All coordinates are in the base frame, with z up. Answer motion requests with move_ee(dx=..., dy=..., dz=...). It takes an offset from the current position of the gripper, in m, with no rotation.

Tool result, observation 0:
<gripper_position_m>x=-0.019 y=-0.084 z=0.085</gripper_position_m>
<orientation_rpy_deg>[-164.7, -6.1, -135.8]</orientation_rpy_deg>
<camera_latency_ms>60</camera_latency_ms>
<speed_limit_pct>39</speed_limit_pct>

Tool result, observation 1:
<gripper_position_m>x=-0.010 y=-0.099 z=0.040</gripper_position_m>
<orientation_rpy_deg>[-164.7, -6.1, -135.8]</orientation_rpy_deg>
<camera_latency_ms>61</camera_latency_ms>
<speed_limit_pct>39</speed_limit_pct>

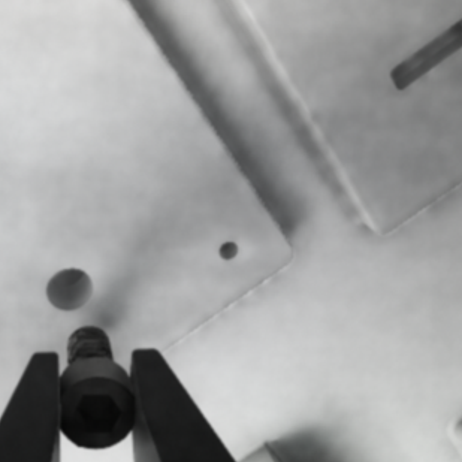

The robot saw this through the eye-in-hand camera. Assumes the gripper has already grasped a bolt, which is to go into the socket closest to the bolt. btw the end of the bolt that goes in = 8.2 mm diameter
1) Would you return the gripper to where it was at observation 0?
move_ee(dx=-0.009, dy=0.015, dz=0.045)
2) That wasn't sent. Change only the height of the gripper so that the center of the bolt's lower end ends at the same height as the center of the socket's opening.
move_ee(dx=0.000, dy=0.000, dz=-0.006)
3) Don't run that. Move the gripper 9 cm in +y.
move_ee(dx=0.000, dy=0.090, dz=0.000)
